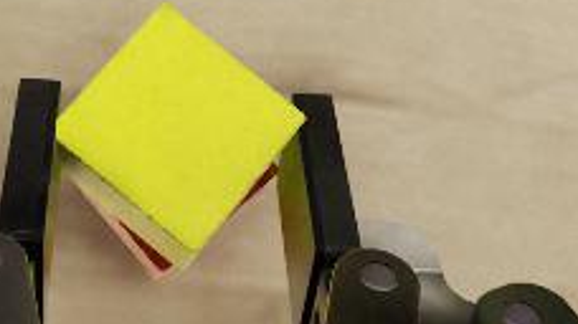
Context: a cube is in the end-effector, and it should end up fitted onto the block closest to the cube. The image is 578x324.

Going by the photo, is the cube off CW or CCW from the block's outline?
It's off 9.8° CCW.

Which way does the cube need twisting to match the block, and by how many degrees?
Clockwise, 9.8°

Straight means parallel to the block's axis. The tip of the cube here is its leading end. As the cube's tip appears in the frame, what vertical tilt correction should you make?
Tip tilted up

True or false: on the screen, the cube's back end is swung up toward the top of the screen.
True
